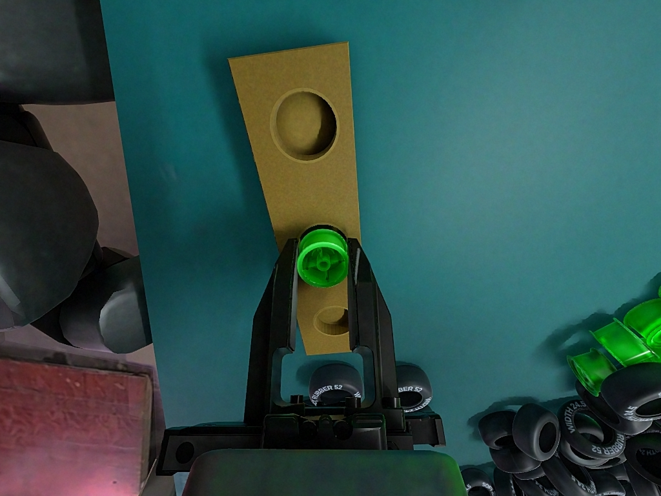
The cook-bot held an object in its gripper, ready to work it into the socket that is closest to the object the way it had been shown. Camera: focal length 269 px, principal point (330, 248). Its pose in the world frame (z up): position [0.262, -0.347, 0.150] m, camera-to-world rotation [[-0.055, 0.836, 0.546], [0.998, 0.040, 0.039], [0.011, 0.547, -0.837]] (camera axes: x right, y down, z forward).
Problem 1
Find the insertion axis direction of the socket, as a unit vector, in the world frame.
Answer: [0.00, 0.00, -1.00]
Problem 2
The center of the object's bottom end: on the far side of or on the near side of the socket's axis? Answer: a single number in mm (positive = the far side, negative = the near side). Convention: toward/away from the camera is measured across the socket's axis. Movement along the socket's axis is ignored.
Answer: 2
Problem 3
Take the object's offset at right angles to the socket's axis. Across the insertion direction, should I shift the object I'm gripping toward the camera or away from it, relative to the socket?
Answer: I should shift it toward the camera.
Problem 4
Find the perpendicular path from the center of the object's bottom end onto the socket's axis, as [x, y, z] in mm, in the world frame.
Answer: [-1.9, -0.1, 0.0]
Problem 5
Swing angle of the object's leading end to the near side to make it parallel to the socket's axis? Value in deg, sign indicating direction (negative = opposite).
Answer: 5.2
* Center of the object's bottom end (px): (323, 250)
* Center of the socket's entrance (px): (323, 246)
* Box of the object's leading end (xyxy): [299, 228, 347, 271]
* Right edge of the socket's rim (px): (348, 247)
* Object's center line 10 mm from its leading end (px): (323, 260)
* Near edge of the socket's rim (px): (323, 224)
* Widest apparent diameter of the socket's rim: 50 px
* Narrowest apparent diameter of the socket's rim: 42 px
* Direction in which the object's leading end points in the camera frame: [-0.03, -0.47, 0.88]
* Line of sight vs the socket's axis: 32.9°
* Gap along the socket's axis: 1 mm
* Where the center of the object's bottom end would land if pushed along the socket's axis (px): (323, 249)
